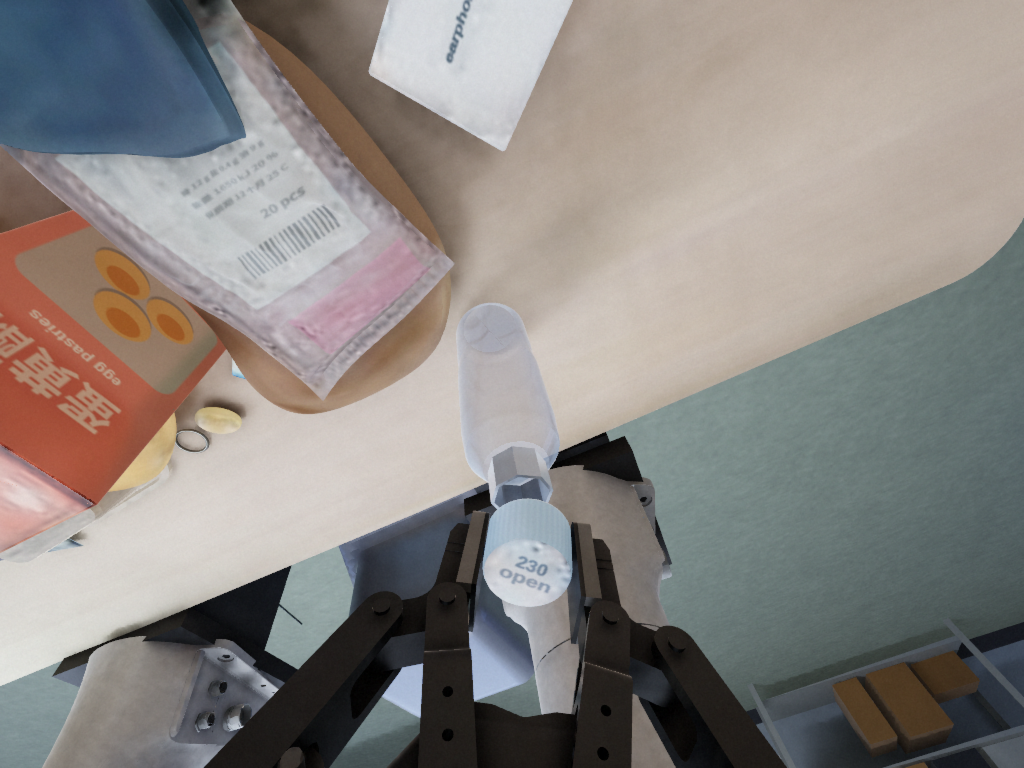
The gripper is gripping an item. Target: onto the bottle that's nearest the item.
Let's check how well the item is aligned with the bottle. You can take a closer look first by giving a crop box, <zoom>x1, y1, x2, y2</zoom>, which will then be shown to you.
<zoom>410, 440, 620, 650</zoom>
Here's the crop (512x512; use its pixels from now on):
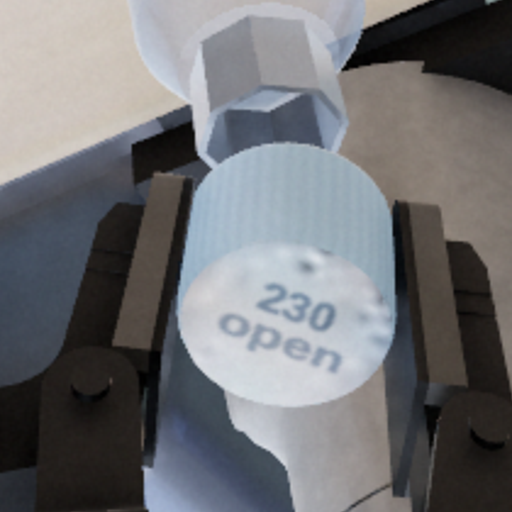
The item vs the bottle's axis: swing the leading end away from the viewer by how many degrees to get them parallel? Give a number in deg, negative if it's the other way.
-14
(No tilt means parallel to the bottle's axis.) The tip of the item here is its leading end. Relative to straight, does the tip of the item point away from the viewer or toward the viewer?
away
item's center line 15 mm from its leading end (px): [286, 291]
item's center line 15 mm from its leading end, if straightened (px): [305, 305]
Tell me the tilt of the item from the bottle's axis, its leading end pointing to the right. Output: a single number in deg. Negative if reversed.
9
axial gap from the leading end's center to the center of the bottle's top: 22 mm
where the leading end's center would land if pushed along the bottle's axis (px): [270, 126]
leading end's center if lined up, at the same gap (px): [292, 237]
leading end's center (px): [289, 225]
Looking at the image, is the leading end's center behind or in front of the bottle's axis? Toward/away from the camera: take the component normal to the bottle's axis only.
in front
